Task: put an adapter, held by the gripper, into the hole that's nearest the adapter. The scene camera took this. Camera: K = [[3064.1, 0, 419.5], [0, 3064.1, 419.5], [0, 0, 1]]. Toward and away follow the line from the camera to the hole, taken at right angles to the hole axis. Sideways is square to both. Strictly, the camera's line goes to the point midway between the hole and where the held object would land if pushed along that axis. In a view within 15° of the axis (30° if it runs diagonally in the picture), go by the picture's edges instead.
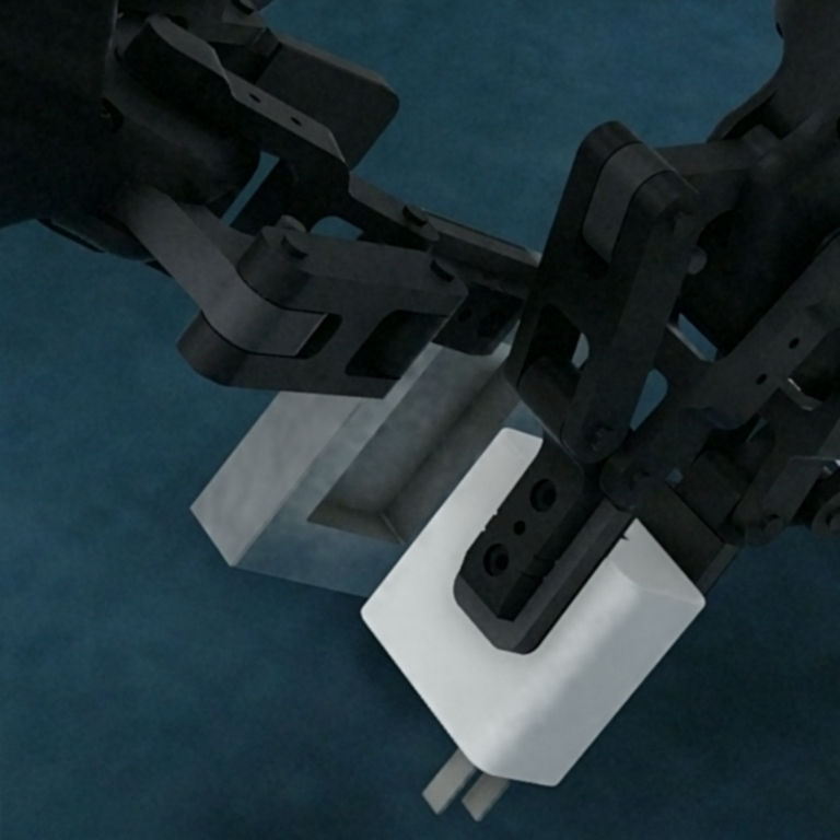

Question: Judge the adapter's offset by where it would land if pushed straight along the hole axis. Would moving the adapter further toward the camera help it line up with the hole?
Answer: Yes
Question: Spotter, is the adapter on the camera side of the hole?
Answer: No
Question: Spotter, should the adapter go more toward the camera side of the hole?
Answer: Yes
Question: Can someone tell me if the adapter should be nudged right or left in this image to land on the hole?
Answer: It should be nudged right.
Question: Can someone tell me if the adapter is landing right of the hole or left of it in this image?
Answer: It's landing left of it.
